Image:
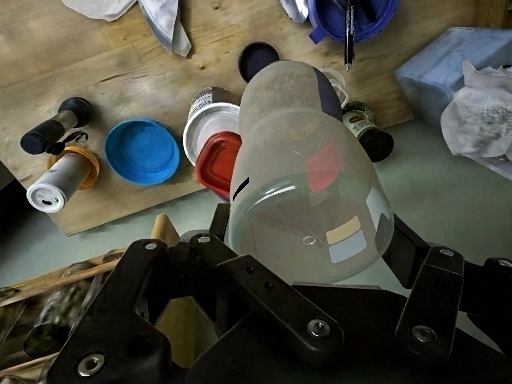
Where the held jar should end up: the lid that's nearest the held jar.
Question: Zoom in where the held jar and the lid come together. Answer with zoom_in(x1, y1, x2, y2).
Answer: zoom_in(210, 0, 470, 260)
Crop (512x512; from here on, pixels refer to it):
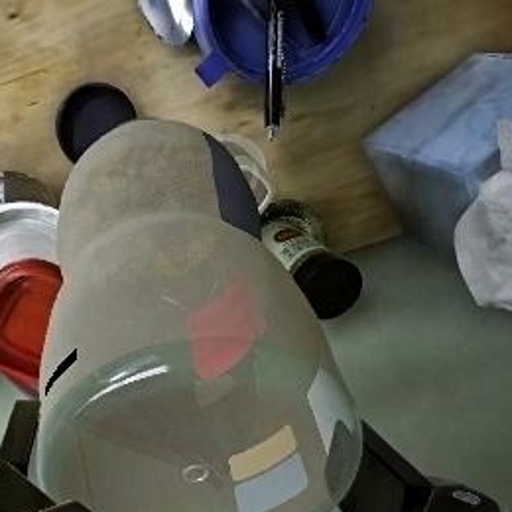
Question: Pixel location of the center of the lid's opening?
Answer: [97, 128]
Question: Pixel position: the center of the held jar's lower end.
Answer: [145, 177]
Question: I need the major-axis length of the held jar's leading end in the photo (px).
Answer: 117 px
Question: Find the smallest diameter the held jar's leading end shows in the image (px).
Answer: 110 px
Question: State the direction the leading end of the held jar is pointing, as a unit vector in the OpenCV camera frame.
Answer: [0.01, -0.67, 0.74]
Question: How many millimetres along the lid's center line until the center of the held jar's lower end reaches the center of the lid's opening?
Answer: Unclear when looking along the axis: roughly 177 to 228 mm. A side view would settle it.
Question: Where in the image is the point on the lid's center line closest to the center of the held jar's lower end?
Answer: [154, 184]
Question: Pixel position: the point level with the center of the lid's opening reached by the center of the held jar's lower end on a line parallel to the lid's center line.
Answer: [91, 124]
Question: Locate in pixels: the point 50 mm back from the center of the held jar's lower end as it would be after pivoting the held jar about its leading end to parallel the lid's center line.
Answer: [171, 202]
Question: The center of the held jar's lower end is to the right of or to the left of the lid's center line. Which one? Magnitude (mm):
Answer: left, 4.9 mm
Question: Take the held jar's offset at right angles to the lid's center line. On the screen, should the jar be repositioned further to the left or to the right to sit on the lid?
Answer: It should be repositioned further to the right.
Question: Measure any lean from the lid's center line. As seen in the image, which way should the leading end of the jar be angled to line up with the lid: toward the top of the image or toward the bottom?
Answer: bottom
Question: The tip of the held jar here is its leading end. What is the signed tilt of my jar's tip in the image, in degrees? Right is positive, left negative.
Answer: 8°
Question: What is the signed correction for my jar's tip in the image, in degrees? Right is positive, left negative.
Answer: -8°
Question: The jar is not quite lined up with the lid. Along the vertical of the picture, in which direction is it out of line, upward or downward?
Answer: Upward
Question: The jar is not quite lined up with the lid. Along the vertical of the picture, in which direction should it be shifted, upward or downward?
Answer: Downward
